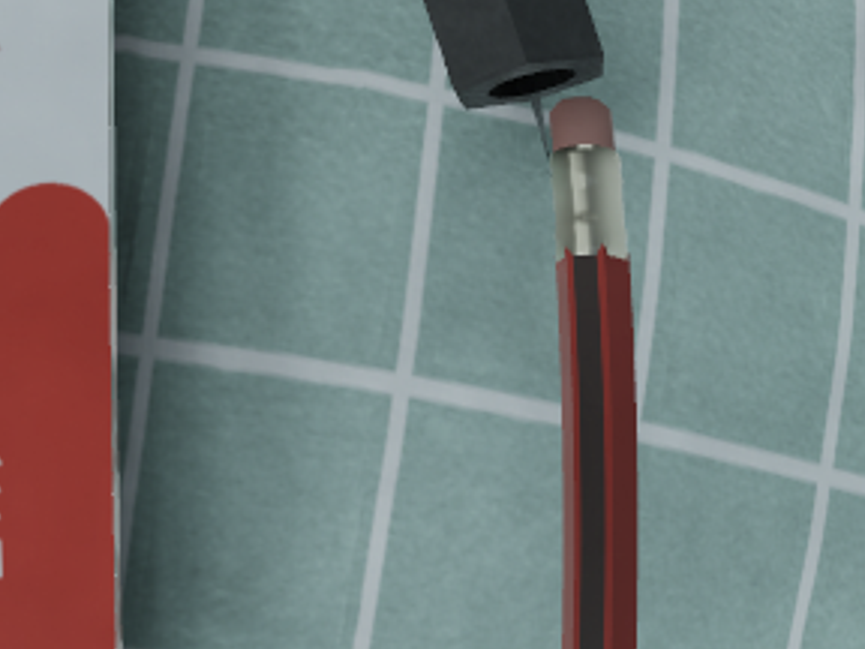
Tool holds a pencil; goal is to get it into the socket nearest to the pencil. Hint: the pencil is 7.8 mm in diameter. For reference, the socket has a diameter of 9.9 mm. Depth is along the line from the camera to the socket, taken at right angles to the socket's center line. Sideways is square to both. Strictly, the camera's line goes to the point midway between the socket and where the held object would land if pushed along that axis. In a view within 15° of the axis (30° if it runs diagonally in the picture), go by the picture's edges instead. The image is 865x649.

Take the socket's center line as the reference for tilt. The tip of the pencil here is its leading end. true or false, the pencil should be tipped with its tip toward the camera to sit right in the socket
true
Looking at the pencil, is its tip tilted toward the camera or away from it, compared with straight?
away
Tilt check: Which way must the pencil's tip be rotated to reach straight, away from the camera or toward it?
The tip must be rotated 12° toward the camera.
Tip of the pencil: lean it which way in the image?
Left
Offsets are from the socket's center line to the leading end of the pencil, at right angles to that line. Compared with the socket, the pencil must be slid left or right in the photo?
Left
